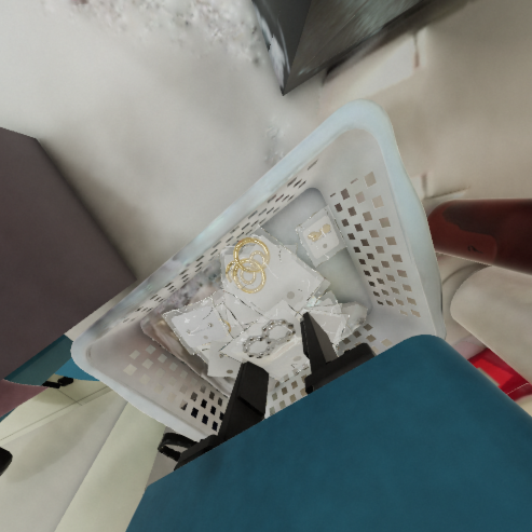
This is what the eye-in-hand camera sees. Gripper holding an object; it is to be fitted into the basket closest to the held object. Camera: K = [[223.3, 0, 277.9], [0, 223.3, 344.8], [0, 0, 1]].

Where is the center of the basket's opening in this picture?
(281, 350)
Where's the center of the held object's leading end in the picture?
(284, 349)
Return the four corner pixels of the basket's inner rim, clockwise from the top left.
(77, 356), (370, 109), (440, 345), (241, 457)
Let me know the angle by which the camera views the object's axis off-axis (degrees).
51°
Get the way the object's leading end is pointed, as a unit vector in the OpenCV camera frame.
[-0.20, -0.73, 0.65]
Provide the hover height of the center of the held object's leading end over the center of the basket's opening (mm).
13.5 mm
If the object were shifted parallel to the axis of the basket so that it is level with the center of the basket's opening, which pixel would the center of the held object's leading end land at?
(281, 340)
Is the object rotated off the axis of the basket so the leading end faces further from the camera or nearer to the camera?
nearer
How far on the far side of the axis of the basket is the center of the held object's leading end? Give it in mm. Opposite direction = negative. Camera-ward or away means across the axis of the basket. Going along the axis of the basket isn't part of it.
-9.5
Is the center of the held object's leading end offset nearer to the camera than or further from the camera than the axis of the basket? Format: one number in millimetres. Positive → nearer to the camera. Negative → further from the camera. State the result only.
9.5
